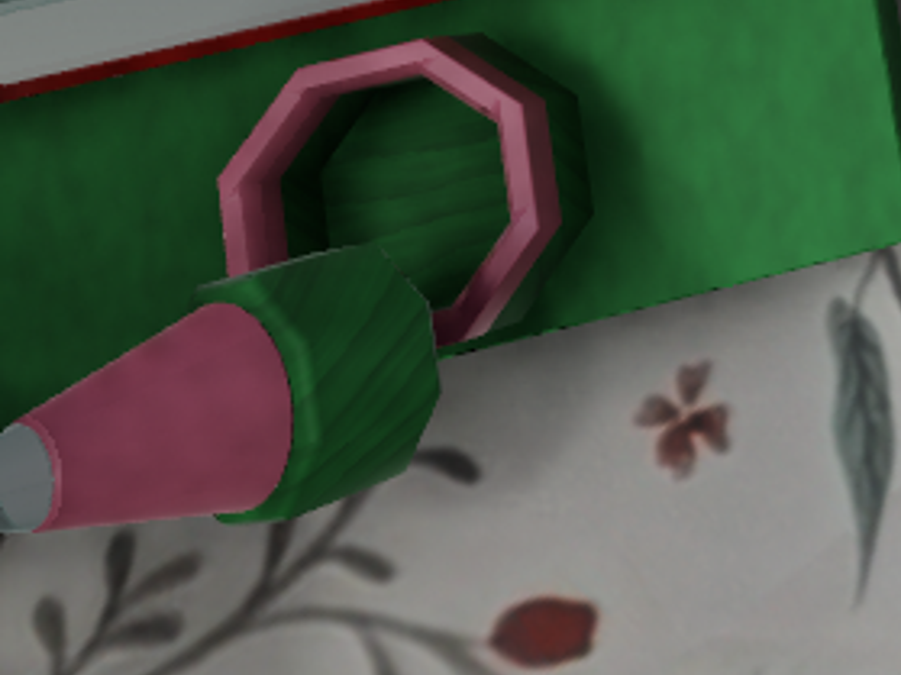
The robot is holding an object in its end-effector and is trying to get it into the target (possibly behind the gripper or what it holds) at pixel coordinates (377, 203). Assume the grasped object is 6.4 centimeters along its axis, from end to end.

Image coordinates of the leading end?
(369, 357)
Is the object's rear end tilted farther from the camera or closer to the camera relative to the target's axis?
farther
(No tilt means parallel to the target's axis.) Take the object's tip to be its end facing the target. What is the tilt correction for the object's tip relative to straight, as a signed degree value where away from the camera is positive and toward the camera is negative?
+24.6°
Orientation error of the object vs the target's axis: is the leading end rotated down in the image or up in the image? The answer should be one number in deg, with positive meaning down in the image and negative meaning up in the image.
-1.5
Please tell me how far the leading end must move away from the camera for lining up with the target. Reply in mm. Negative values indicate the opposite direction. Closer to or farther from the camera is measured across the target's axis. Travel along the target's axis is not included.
5
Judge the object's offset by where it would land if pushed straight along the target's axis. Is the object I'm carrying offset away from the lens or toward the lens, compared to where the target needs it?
It's offset toward the lens.
